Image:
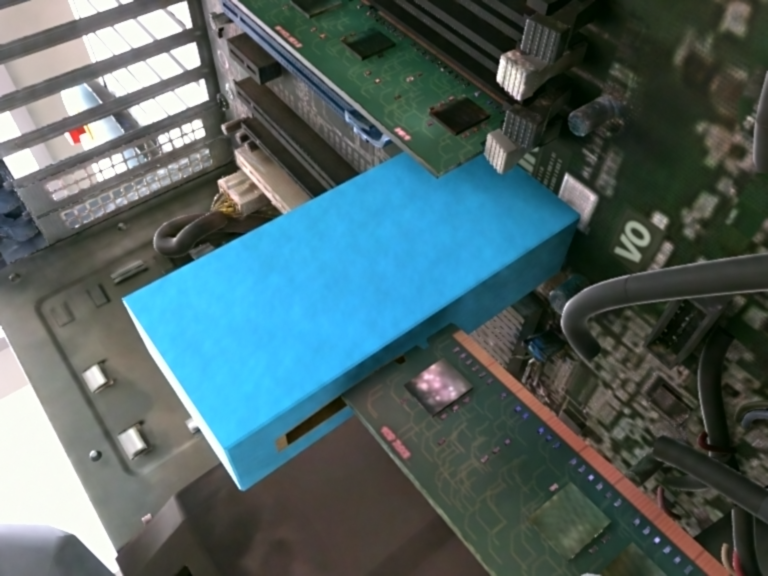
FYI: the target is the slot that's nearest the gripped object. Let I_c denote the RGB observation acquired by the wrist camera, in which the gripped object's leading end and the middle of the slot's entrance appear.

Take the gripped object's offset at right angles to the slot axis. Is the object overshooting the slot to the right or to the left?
right

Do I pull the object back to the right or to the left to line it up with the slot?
left

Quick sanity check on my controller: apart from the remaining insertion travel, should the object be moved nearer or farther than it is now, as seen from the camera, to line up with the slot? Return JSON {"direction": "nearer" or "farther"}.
{"direction": "farther"}

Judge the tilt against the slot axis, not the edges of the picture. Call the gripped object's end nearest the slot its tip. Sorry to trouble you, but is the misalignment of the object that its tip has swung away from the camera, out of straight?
Yes

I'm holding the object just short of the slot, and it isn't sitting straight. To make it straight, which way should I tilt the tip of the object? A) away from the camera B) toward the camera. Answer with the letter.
B

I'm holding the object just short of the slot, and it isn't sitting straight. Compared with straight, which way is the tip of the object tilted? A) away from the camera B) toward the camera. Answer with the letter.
A
